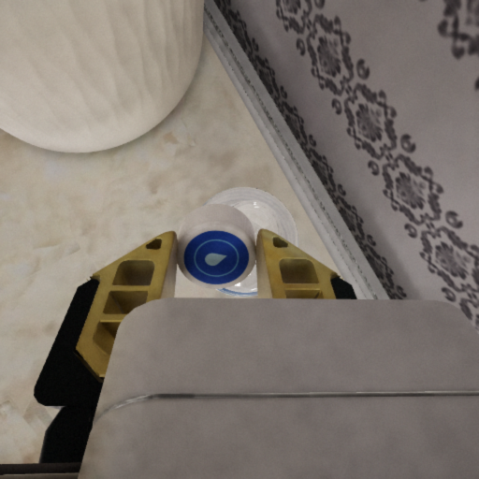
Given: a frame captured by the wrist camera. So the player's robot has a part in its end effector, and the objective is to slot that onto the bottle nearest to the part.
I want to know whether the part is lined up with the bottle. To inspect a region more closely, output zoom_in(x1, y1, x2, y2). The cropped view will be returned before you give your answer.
zoom_in(60, 170, 300, 410)
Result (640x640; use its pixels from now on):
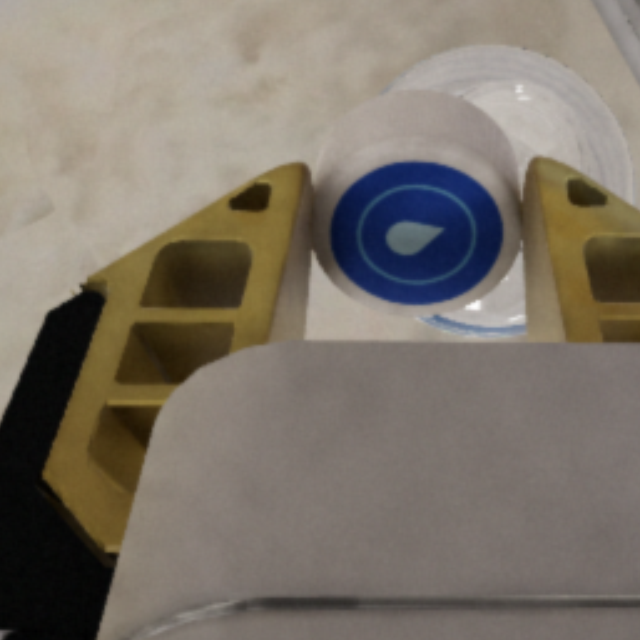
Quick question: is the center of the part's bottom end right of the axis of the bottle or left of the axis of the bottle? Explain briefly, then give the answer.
Bottom at (417, 180), bottle at (511, 157)
Gap along the axis ≈ 11.7 mm
Pushed straight on, it lands at (417, 188)
Its miss has a component of 94.1 px left
Scale that way ≈ 6.06 px/mm
Offset = 94.1 / 6.06 = 15.5 mm
Answer: Left
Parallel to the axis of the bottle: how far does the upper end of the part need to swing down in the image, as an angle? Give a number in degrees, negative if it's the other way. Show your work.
Bottom at (417, 180)
10 mm back along its center line: (417, 215)
If it were straight, that would be at (417, 172)
The difference has a component of 42.0 px down in the image
At about 6.95 px/mm, that's 42.0 / 6.95 = 6.0 mm
Its upper end leans asin(6.0 / 10) = 37° that way, so its bottom points up in the image
Answer: -37
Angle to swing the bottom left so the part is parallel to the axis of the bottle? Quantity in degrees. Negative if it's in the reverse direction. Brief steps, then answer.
Bottom at (417, 180)
10 mm back along its center line: (417, 215)
If it were straight, that would be at (417, 172)
The difference has a component of 0.1 px left
At about 6.97 px/mm, that's 0.1 / 6.97 = 0.0 mm
Its upper end leans asin(0.0 / 10) = 0° that way
Answer: 0
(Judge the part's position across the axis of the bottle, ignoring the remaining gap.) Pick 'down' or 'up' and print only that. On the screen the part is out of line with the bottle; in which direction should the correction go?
up
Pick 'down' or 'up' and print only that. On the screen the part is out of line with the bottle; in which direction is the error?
down
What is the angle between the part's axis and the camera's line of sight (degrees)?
31°
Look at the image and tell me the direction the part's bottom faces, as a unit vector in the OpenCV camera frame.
[-0.05, -0.52, 0.86]
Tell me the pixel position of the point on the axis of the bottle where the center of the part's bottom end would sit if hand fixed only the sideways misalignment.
(518, 147)
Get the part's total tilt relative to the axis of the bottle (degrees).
37°
